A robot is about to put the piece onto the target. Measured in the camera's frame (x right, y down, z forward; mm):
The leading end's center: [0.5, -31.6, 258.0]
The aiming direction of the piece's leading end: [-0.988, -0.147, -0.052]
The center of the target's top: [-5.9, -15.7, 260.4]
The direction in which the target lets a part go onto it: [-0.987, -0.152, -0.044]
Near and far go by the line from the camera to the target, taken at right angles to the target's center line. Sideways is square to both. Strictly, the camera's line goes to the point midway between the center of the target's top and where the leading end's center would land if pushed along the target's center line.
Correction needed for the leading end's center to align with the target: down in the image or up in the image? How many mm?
Down, 16.9 mm
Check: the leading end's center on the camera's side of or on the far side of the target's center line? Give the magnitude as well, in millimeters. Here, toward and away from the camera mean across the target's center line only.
Camera's side, 1.1 mm
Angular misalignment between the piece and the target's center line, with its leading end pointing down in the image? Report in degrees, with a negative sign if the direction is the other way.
0
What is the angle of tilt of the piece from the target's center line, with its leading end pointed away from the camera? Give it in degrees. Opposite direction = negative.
-1
